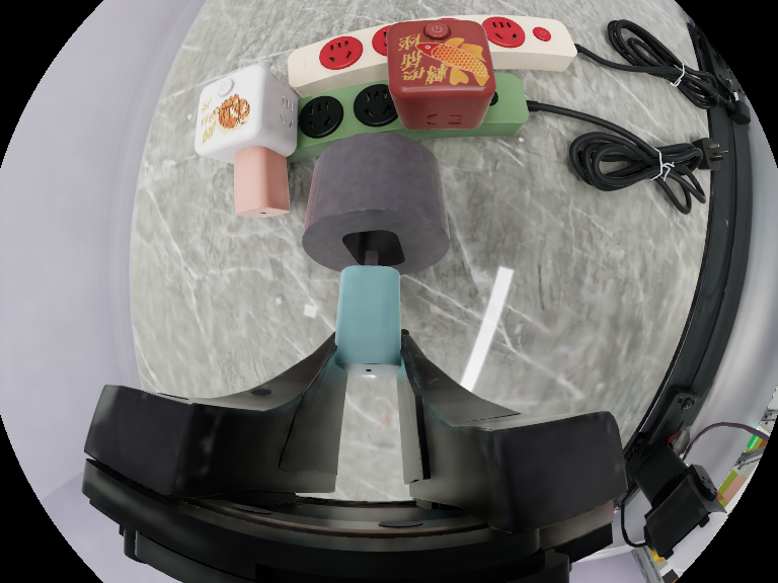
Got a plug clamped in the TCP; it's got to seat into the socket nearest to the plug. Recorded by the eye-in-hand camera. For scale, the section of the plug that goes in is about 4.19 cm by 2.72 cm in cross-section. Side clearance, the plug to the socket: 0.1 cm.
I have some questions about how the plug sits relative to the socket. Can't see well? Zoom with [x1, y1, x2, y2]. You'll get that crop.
[200, 200, 450, 450]
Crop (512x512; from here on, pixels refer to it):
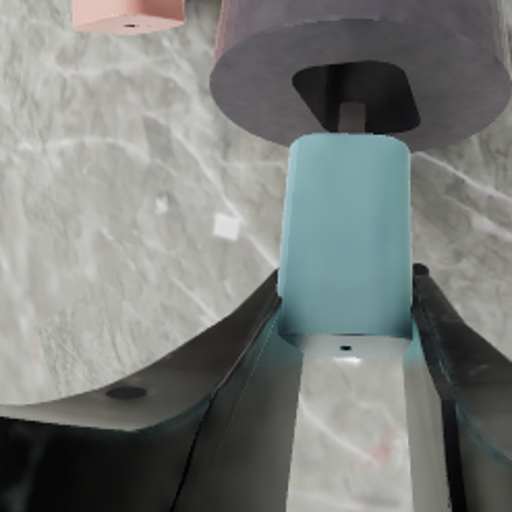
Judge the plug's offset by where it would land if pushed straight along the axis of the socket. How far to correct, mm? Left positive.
-1.8 mm
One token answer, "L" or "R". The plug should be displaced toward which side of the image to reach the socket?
R
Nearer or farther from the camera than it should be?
nearer
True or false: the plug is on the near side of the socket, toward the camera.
True
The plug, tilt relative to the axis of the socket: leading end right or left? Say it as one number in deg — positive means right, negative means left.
1
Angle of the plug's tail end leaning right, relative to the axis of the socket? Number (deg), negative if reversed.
-1
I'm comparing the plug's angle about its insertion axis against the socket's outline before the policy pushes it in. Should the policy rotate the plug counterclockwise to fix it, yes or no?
Yes.
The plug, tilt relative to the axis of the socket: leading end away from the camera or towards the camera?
away
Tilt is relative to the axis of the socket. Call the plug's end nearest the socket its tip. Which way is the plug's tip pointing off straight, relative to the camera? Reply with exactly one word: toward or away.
away
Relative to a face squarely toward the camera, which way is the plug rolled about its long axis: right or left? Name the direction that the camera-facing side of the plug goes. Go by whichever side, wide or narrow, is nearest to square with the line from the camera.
left
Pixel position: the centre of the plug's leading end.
(353, 115)
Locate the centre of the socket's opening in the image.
(360, 103)
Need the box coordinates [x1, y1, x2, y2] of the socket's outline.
[292, 60, 420, 136]
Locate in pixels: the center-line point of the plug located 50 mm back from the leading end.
(346, 311)
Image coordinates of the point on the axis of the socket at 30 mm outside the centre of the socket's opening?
(358, 210)
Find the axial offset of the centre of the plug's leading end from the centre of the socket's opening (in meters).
0.0065 m
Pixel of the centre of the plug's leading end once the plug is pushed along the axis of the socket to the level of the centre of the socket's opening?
(353, 93)
